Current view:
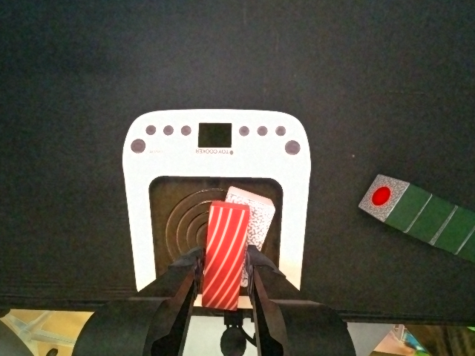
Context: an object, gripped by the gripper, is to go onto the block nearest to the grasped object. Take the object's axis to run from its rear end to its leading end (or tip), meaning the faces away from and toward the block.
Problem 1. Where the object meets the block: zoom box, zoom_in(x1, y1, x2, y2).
zoom_in(160, 170, 330, 340)
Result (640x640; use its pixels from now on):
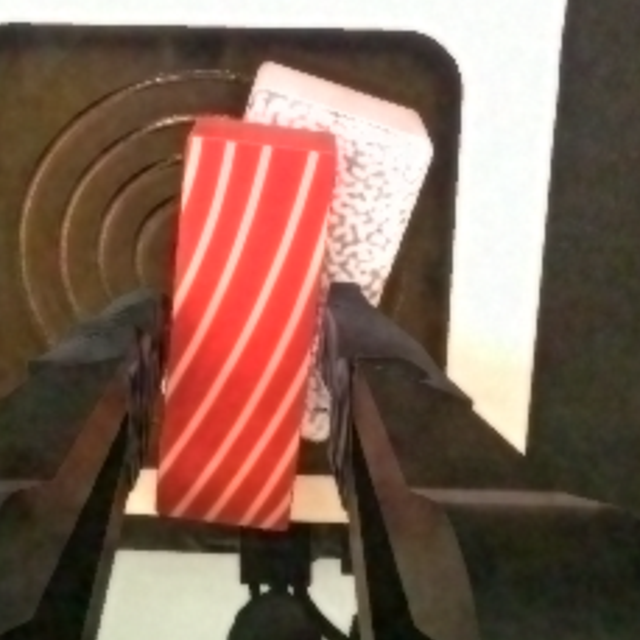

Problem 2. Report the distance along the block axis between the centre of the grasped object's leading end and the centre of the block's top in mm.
10.7 mm

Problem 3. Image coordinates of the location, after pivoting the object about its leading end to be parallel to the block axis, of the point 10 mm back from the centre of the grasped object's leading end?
(240, 344)

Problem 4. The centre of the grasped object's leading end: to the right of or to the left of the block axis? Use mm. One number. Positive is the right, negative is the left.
-7.9

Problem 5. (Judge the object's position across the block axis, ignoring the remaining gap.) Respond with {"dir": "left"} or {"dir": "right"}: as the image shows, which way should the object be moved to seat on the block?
{"dir": "right"}

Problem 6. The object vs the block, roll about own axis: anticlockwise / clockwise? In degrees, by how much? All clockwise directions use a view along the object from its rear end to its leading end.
11° anticlockwise

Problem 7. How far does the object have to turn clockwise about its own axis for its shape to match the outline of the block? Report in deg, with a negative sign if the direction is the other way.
11

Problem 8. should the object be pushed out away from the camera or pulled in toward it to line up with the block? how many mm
pulled in toward the camera, 2.5 mm

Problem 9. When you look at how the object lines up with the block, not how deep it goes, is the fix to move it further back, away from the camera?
No

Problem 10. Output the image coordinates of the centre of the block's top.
(291, 274)

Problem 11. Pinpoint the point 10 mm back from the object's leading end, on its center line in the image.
(240, 344)

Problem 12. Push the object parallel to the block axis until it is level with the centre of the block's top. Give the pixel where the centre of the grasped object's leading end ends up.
(251, 280)

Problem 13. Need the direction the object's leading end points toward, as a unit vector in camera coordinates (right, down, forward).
[0.04, -0.20, 0.98]

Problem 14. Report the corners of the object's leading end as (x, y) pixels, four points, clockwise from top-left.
(197, 114), (337, 131), (290, 487), (165, 471)

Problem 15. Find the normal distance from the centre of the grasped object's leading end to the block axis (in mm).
8.2
